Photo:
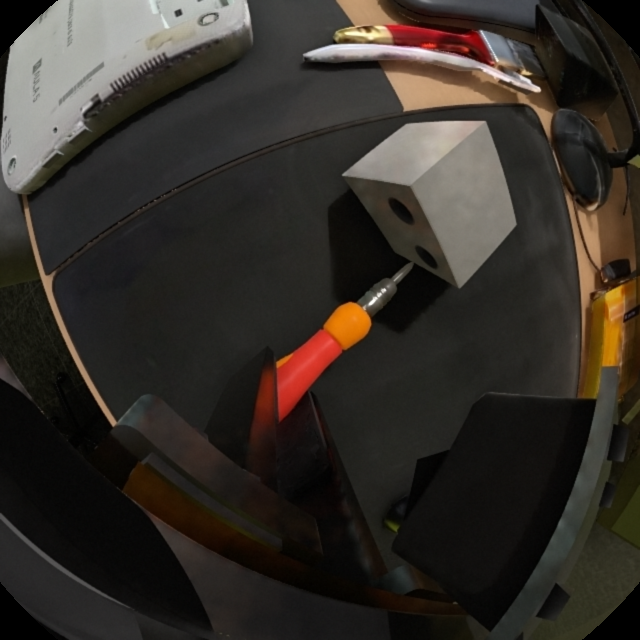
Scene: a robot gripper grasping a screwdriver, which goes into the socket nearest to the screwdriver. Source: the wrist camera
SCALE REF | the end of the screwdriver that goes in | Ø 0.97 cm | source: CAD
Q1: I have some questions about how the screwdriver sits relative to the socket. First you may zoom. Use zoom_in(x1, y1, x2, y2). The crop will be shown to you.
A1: zoom_in(350, 220, 460, 330)
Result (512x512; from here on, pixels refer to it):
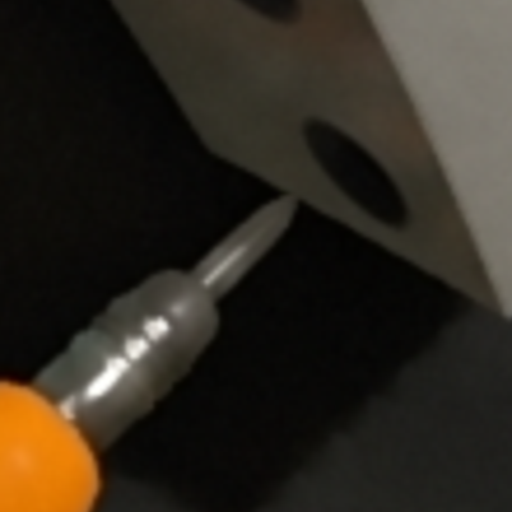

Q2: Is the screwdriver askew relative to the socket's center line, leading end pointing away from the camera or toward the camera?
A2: Away

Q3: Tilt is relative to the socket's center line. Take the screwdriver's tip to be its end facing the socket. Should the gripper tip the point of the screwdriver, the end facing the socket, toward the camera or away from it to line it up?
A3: Toward the camera

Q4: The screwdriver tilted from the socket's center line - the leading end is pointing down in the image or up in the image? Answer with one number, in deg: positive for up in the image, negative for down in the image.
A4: 0

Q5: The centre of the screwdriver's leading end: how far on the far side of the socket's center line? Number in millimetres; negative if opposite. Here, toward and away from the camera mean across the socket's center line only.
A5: +2
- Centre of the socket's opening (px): (356, 174)
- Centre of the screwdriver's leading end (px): (295, 197)
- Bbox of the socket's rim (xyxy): [306, 121, 407, 225]
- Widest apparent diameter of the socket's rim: 138 px
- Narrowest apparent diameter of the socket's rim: 44 px
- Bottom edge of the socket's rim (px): (403, 224)
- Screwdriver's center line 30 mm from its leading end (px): (92, 393)
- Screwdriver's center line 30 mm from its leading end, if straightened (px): (83, 402)
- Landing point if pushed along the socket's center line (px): (333, 160)
